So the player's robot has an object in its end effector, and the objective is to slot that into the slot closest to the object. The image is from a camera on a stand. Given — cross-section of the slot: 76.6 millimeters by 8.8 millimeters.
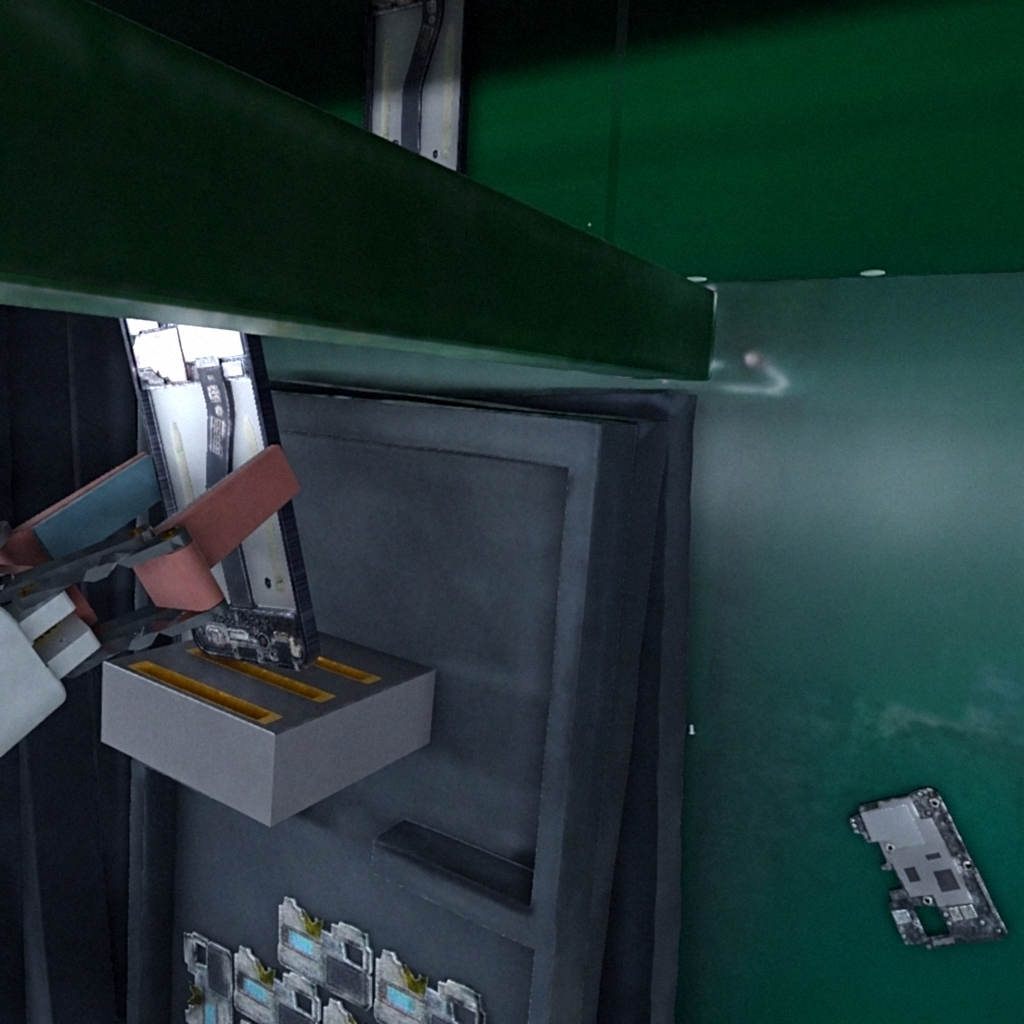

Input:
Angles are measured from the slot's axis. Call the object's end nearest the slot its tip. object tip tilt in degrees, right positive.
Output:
13.5
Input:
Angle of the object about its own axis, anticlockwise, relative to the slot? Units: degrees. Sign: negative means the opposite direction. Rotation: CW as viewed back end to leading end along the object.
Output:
0.0
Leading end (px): [257, 660]
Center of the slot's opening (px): [256, 672]
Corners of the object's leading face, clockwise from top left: [202, 655], [215, 649], [316, 665], [303, 672]
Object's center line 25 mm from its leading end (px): [246, 607]
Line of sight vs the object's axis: 70.3°
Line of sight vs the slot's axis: 69.2°
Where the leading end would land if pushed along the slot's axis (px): [256, 672]
